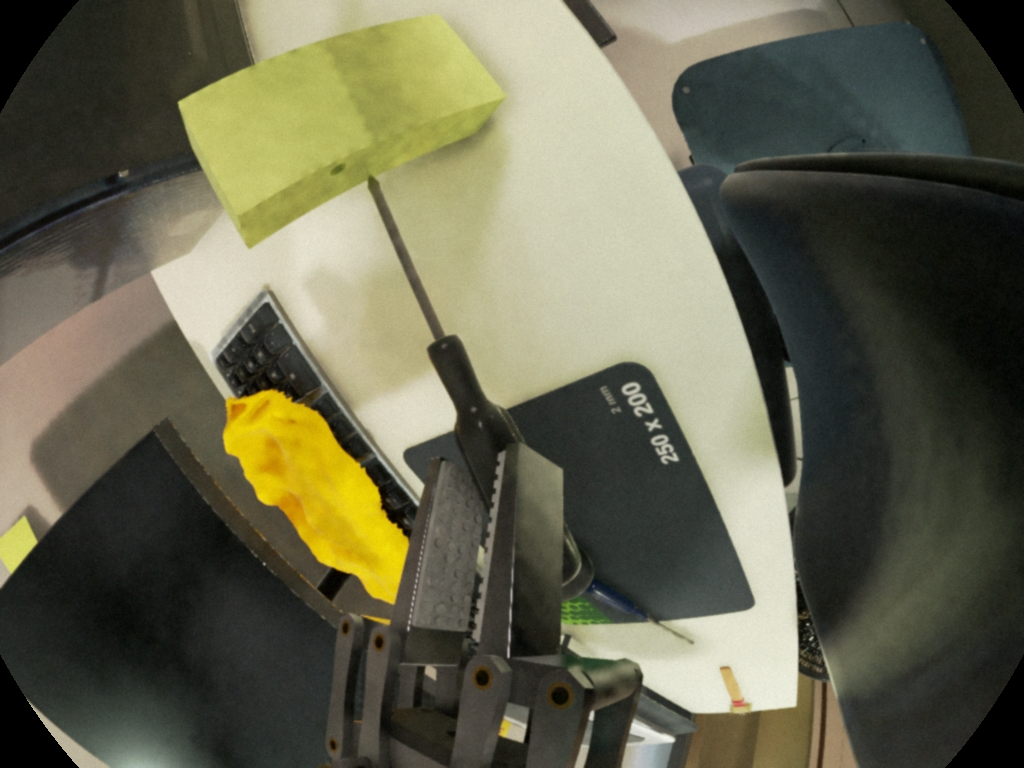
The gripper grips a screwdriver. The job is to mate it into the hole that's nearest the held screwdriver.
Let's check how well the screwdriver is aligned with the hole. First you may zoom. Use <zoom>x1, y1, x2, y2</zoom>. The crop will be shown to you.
<zoom>290, 120, 430, 260</zoom>
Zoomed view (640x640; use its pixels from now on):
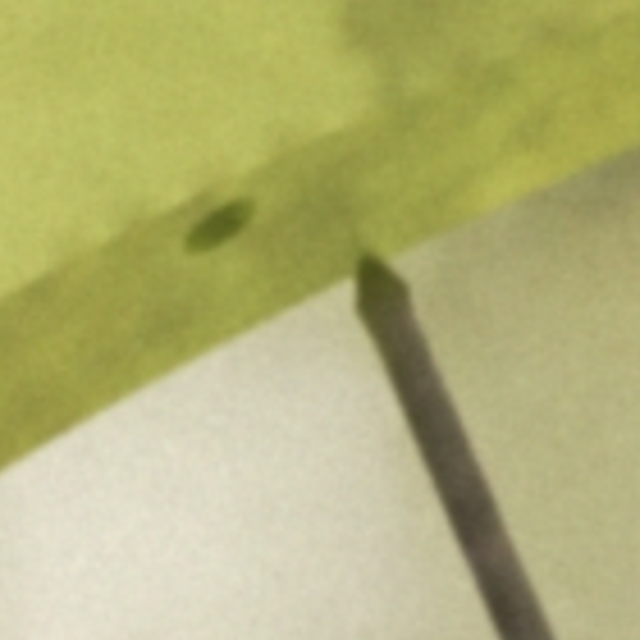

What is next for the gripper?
Tilt the screwdriver's rear end 10° to the right and 8° away from the viewer, pivoting on its leading end. Shift the screwdriver 7.7 mm to the left and 11.2 mm toward the viewer. Then slide it straight in.
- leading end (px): [352, 227]
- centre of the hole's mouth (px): [220, 226]
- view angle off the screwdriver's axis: 61°
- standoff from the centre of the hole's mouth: 1.7 mm
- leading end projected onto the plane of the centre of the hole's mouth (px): [341, 210]
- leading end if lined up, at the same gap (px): [231, 243]
